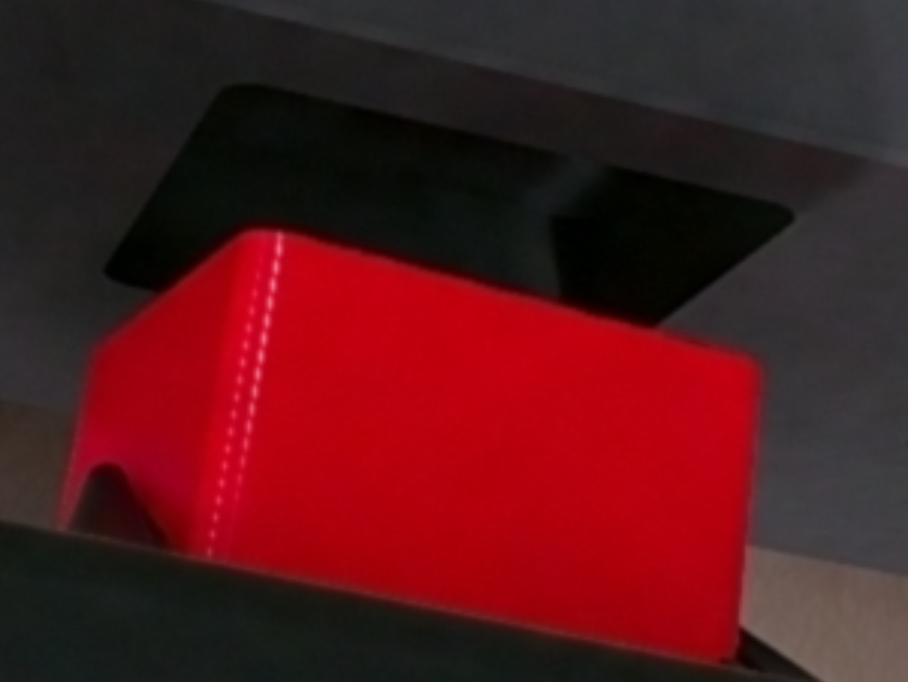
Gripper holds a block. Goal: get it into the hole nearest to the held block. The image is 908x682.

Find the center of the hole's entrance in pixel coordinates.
[427, 247]

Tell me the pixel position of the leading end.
[410, 356]

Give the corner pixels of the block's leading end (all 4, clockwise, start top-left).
[86, 352], [251, 219], [775, 361], [534, 463]

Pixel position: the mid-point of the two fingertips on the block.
[347, 569]

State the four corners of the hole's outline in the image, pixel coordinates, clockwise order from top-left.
[228, 76], [809, 210], [583, 381], [96, 279]

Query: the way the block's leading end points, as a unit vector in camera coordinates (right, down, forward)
[0.14, -0.91, 0.39]

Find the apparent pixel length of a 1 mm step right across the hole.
17.2

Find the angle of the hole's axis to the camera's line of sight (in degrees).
68°

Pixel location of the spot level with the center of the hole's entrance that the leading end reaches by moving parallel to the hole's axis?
[421, 246]

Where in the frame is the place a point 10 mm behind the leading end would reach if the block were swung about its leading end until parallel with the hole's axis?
[392, 526]

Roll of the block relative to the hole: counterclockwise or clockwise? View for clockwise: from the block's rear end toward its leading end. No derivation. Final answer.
clockwise

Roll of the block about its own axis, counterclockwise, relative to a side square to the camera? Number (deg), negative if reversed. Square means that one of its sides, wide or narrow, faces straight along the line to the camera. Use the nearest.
-21

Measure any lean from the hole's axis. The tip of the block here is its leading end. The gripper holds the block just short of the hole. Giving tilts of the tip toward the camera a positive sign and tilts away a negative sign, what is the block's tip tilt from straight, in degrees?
+3°

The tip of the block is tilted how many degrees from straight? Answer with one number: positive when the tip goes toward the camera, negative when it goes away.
+3°

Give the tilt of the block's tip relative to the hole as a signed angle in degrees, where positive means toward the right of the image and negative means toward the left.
+2°

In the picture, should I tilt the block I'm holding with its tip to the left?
Yes
